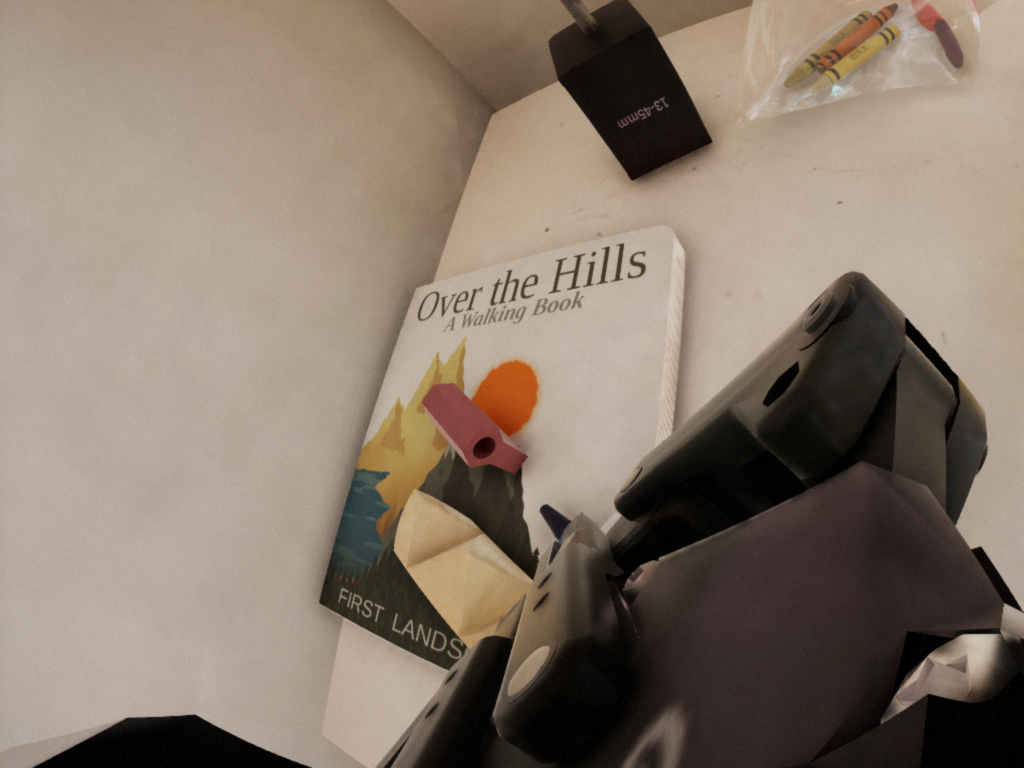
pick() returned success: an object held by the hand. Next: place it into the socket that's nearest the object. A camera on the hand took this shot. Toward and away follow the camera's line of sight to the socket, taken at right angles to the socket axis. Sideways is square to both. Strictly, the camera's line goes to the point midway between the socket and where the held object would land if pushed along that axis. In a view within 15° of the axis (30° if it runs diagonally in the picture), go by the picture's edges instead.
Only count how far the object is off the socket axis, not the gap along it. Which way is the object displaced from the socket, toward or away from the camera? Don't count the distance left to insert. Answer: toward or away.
away
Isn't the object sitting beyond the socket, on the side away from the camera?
Yes
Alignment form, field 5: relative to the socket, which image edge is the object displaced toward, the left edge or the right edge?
Right edge
